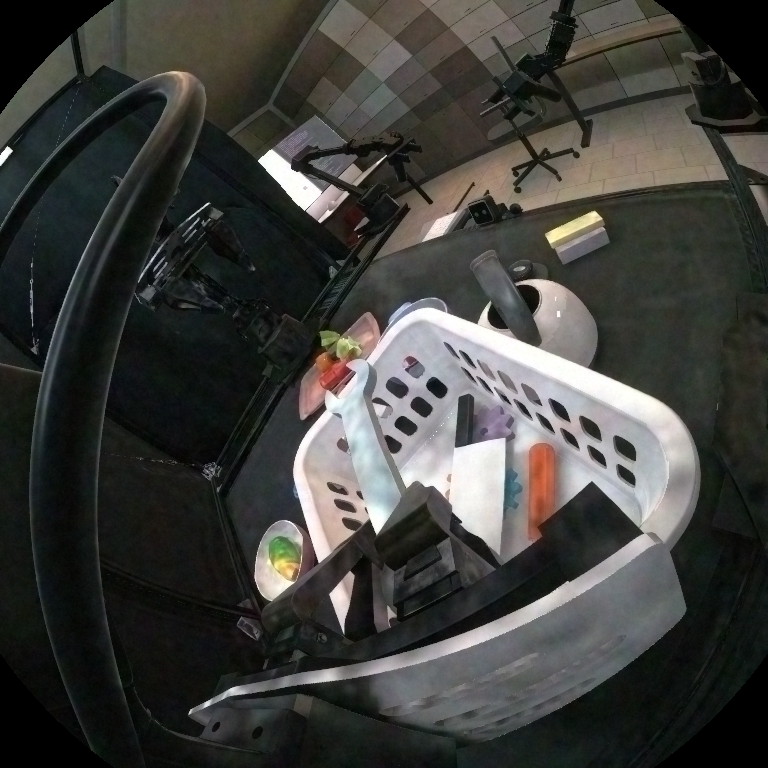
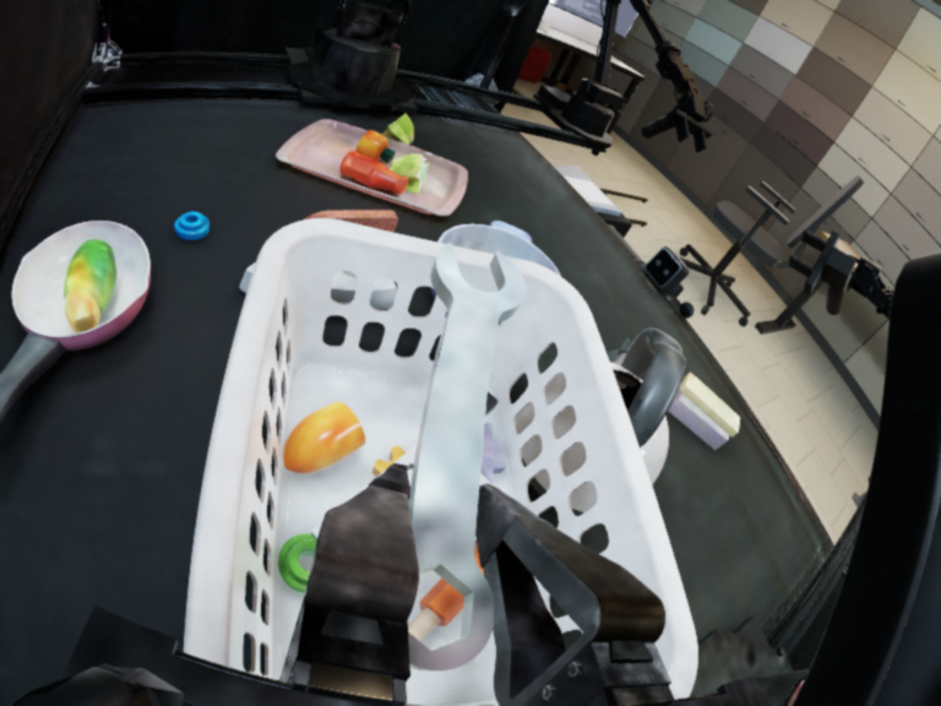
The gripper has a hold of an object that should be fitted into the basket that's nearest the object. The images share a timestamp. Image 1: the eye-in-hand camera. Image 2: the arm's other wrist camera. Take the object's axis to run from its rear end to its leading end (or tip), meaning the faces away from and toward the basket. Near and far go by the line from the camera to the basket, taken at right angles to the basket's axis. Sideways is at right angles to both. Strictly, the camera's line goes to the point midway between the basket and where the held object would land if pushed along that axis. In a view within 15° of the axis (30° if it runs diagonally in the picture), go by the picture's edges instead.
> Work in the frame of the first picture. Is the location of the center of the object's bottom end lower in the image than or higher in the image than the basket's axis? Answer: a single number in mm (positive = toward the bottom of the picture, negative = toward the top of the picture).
8.0
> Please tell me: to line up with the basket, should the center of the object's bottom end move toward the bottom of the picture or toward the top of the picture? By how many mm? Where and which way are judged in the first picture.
up, 8.0 mm
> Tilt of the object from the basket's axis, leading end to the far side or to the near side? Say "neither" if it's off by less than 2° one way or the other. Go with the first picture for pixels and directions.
far side
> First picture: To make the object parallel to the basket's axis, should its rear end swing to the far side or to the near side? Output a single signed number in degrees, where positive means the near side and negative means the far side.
-4
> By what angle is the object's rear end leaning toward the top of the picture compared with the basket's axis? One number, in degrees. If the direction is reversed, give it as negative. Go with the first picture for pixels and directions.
-1
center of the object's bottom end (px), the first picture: [383, 460]
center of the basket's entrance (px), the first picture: [415, 463]
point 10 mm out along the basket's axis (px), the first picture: [404, 457]
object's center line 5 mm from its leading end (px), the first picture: [377, 457]
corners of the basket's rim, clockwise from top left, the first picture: [413, 316], [688, 453], [406, 720], [300, 456]
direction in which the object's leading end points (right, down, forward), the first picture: [0.65, 0.49, 0.58]
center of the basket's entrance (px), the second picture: [458, 439]
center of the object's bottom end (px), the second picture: [462, 414]
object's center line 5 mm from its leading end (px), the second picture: [466, 407]
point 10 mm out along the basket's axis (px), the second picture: [466, 427]
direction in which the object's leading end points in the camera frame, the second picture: [-0.35, 0.58, 0.73]
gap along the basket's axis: 24.0 mm
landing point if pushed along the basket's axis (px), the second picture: [442, 444]
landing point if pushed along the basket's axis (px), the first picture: [409, 475]
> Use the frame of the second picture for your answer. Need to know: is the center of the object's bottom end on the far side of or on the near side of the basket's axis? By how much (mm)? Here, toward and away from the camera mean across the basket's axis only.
near side, 6.8 mm
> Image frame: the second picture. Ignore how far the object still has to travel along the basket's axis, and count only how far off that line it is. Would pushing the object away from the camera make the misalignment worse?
No
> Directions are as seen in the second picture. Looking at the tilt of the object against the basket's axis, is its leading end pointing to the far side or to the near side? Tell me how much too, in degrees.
far side, 3°
